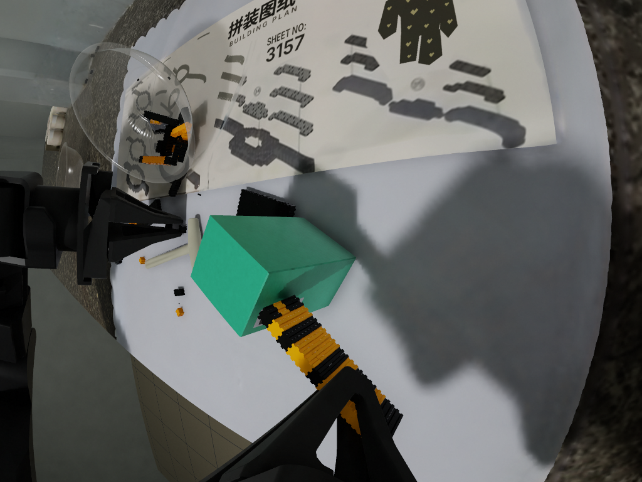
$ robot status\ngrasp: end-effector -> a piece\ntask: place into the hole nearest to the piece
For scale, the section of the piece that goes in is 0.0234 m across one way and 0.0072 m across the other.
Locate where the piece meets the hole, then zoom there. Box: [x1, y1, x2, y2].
[200, 240, 360, 400]
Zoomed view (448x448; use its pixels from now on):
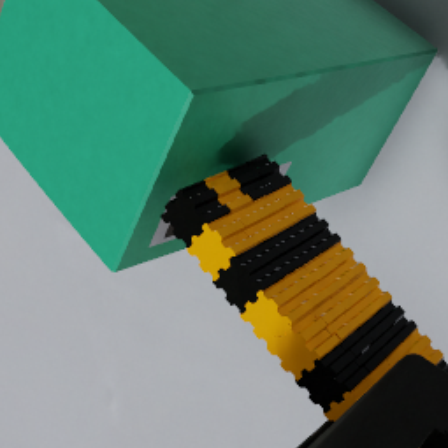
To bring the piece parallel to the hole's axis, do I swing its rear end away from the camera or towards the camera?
towards
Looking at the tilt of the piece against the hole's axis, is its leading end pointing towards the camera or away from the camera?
towards
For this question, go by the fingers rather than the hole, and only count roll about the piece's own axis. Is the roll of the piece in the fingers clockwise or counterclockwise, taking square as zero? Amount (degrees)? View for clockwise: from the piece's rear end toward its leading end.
clockwise, 1.5°
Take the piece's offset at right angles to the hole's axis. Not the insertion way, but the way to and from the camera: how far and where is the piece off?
13.4 mm too close to the camera
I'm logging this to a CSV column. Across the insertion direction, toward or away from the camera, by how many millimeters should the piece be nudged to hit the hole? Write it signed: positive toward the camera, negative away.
-13.4
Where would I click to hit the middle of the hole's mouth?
[223, 202]
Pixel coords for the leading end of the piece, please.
[214, 181]
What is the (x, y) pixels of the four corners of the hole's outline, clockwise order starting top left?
[181, 197], [280, 168], [260, 206], [162, 239]
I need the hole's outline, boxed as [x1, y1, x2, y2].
[162, 168, 280, 239]
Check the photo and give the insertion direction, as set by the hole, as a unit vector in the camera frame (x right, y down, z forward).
[-0.70, -0.54, 0.46]
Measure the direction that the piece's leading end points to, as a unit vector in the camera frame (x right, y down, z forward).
[-0.65, -0.71, 0.28]
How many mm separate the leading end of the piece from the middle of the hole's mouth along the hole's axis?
2.3 mm
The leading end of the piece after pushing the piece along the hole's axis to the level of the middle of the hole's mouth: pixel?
[205, 172]
